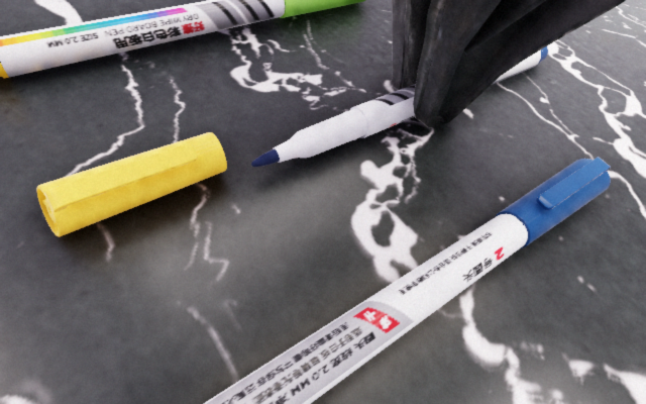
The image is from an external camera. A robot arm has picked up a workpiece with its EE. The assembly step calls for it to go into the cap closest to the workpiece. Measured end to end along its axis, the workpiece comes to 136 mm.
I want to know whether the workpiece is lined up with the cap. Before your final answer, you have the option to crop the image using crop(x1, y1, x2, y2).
crop(180, 80, 360, 260)
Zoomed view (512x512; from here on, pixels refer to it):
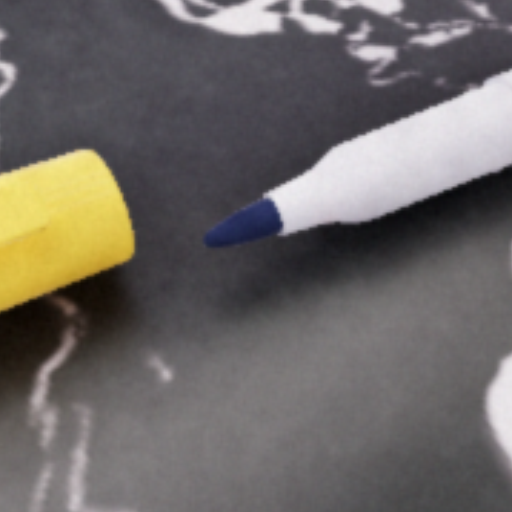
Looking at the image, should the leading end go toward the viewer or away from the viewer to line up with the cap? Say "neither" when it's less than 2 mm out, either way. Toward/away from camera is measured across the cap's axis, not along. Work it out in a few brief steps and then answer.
Leading end at [204, 242], cap at [107, 204]
Gap along the axis ≈ 5.7 mm
Pushed straight in, it lands at [148, 264]
Its miss has a component of 15.1 px toward the viewer
Scale that way ≈ 3.16 px/mm
Offset = 15.1 / 3.16 = 4.8 mm
Answer: away
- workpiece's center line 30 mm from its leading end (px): [455, 142]
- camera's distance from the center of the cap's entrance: 11.2 cm
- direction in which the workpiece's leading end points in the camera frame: [-0.80, 0.39, -0.46]
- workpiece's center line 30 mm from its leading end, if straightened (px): [457, 144]
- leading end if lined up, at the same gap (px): [162, 185]
